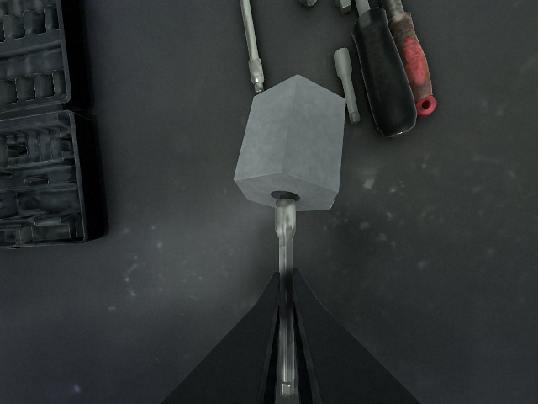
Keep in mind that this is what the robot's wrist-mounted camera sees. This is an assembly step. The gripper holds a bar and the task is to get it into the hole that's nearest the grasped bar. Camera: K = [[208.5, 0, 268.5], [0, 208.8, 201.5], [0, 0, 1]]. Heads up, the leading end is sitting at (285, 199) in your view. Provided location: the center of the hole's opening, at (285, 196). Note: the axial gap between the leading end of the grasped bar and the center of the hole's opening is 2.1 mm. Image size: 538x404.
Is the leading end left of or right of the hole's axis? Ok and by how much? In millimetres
0 mm
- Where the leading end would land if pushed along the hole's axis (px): (285, 196)
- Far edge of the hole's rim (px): (284, 201)
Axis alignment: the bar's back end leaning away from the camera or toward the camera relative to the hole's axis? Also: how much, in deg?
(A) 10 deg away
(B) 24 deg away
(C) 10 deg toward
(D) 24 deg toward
A
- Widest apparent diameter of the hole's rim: 31 px
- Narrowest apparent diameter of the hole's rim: 10 px
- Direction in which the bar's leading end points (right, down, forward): [0.00, -0.99, 0.14]
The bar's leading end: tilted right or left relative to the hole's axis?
Left
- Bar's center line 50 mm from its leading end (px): (286, 294)
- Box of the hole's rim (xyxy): [270, 190, 300, 201]
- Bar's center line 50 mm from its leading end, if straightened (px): (269, 296)
